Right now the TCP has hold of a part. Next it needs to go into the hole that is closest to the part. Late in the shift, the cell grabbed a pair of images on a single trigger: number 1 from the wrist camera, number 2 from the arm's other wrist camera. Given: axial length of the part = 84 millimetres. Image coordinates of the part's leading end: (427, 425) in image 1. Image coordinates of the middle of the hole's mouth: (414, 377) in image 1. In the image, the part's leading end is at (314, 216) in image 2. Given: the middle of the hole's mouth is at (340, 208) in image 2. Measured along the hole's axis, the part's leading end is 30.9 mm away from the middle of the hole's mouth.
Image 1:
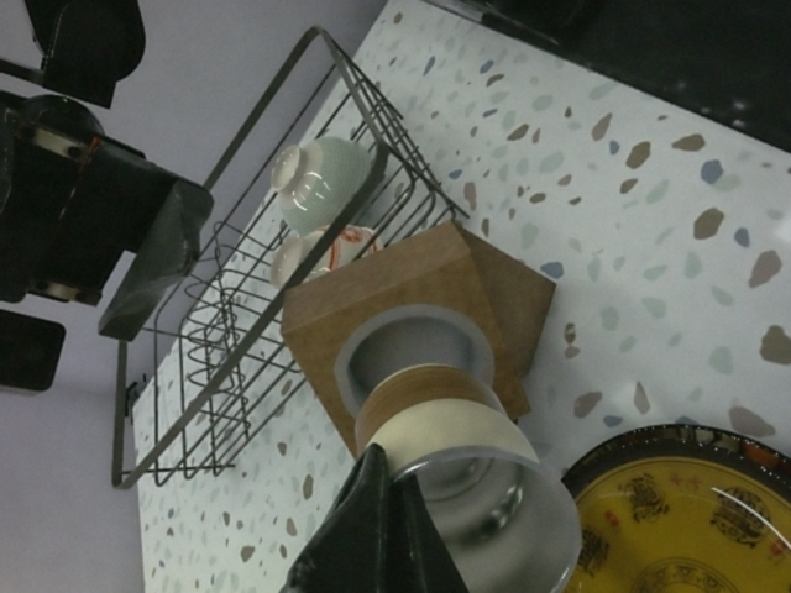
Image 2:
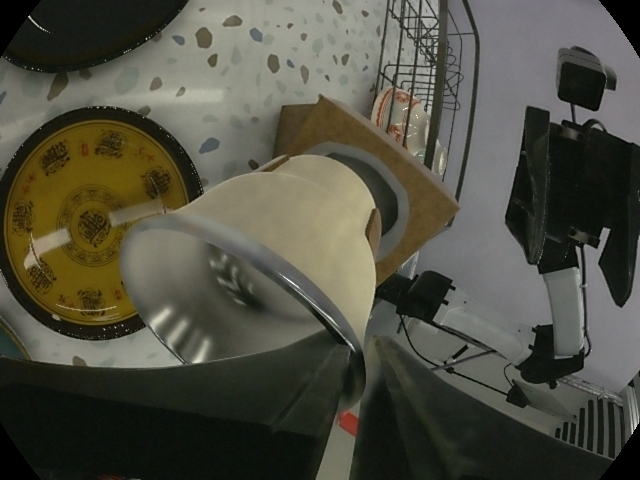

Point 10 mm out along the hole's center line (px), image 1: (417, 388)
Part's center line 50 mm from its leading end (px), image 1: (447, 491)
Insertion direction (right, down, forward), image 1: [-0.12, -0.42, 0.90]
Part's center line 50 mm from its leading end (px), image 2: (270, 276)
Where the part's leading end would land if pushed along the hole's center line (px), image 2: (333, 200)
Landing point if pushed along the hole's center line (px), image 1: (417, 388)

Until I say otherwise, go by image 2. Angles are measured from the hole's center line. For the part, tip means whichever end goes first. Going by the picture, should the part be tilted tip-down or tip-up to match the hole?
tip-down

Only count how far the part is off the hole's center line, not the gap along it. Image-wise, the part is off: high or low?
High

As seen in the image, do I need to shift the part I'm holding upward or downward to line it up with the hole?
downward

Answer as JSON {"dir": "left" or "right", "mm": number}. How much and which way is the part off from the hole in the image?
{"dir": "left", "mm": 5}

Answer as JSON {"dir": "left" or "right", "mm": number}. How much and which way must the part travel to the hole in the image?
{"dir": "right", "mm": 5}

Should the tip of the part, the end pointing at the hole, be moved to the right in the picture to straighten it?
Yes

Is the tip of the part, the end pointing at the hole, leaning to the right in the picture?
No

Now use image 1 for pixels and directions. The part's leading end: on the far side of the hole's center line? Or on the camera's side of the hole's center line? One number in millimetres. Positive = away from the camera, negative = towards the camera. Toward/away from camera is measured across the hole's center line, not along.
7

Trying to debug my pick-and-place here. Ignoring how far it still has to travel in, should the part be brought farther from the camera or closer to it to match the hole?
Closer

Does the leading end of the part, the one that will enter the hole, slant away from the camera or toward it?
away

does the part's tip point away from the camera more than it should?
yes
